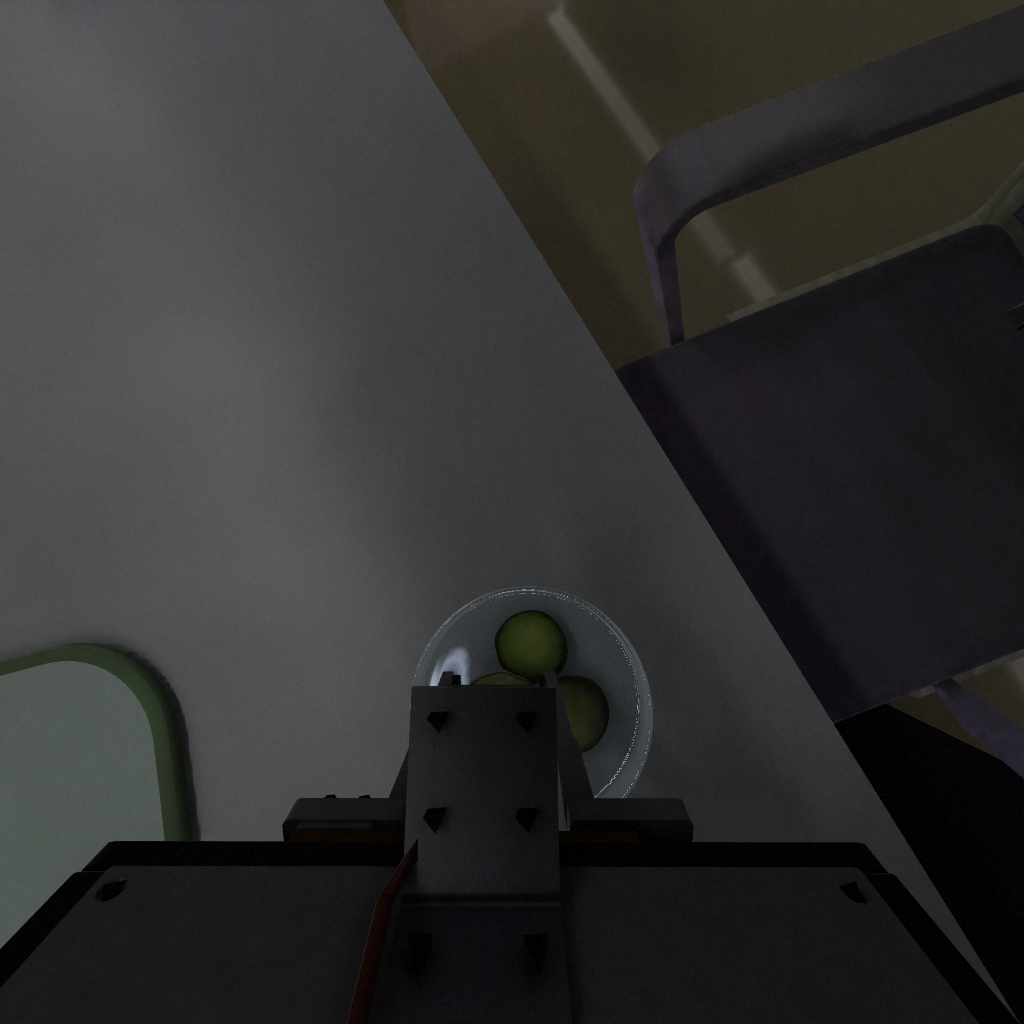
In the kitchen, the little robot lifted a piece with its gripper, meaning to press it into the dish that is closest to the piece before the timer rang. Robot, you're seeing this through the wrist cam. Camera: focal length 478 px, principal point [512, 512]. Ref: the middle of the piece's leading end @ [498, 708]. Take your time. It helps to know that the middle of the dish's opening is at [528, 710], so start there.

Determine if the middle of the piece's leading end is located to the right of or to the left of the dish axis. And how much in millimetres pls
left, 11.7 mm
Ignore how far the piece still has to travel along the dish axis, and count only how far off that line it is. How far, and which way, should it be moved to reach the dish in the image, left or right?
11.7 mm right
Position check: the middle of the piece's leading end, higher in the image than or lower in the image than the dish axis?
higher
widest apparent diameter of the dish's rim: 249 px
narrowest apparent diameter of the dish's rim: 235 px
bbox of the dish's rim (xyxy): [412, 590, 648, 839]
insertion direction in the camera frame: [0.07, 0.15, 0.99]
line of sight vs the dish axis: 14°
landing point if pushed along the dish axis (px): [499, 707]
